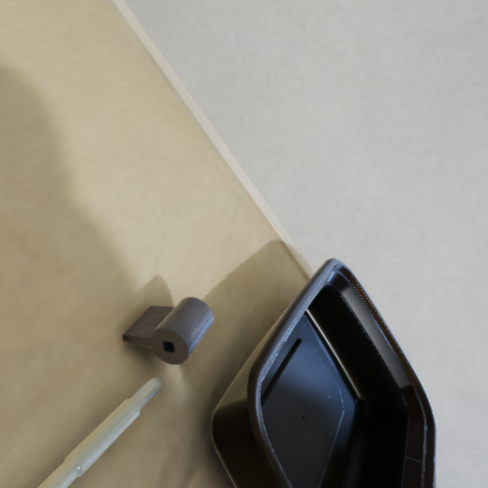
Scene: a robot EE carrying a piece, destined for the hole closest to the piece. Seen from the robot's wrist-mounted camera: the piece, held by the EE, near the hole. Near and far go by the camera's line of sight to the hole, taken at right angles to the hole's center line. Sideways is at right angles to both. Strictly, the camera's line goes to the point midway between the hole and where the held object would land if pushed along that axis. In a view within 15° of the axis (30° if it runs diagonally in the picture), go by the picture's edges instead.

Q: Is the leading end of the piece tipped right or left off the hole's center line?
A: Right
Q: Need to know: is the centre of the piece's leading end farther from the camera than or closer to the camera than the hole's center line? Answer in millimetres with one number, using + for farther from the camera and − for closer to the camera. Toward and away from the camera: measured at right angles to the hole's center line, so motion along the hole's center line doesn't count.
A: 1
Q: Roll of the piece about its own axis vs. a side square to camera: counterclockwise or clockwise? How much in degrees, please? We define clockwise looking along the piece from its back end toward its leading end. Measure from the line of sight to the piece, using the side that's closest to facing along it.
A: Can't tell exactly from this view: probably between 1° counterclockwise and 32° counterclockwise. I'd look again from closer, or from another side.
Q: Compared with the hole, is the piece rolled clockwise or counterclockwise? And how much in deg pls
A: Can't tell exactly from this view: probably between 19° clockwise and 11° counterclockwise. A closer look or another angle would help.
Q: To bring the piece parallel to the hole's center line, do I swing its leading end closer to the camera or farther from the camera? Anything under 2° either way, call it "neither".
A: neither
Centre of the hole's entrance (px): [168, 346]
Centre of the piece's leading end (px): [160, 379]
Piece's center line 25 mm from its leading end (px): [127, 412]
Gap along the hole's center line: 18 mm
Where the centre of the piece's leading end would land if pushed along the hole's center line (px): [178, 355]
